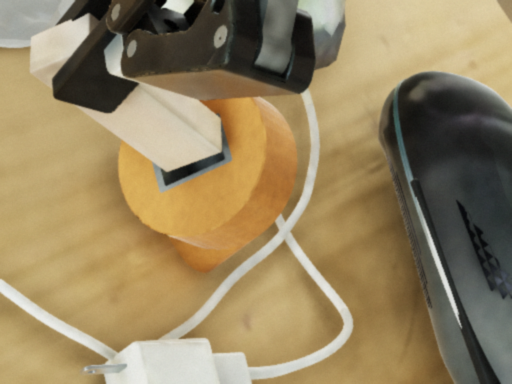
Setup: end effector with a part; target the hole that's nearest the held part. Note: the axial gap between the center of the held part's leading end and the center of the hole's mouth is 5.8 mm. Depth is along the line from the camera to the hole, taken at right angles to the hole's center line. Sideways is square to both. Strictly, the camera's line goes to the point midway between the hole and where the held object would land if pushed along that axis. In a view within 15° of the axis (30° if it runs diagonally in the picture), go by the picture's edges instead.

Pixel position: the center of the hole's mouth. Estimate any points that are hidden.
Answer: x=189, y=153

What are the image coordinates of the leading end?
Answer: x=193, y=145

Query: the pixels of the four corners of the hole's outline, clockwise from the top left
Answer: x=154, y=147, x=214, y=119, x=225, y=159, x=165, y=186

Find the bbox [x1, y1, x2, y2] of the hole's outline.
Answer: [154, 119, 225, 186]

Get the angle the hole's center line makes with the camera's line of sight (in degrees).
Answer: 32.2°

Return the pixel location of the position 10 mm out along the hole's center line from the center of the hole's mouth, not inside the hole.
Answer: x=175, y=146

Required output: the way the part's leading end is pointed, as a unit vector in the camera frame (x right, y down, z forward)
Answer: [0.53, 0.41, 0.75]

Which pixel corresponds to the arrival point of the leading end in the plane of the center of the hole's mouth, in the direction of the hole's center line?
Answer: x=201, y=149

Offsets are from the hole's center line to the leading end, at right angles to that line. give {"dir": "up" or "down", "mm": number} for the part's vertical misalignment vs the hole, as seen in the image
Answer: {"dir": "up", "mm": 3}

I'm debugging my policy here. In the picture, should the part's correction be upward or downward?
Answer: Downward

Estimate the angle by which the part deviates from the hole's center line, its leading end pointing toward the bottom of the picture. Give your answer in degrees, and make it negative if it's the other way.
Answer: +7.7

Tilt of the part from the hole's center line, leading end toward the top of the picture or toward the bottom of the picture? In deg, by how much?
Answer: Down, 7.7°

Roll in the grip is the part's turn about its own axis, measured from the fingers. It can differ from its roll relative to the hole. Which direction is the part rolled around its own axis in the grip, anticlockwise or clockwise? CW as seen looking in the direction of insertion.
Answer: Clockwise

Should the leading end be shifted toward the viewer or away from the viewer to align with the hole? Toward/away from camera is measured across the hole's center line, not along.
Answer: Away

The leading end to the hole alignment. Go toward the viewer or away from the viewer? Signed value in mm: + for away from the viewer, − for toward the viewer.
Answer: +4

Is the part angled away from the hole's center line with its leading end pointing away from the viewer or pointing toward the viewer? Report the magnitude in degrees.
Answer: Toward, 11.9°

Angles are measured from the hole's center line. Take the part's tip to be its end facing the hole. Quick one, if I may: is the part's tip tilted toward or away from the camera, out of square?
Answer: Toward

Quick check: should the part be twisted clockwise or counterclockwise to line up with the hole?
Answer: counterclockwise

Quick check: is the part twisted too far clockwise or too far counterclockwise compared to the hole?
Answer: clockwise

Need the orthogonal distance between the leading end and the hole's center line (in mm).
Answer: 5 mm
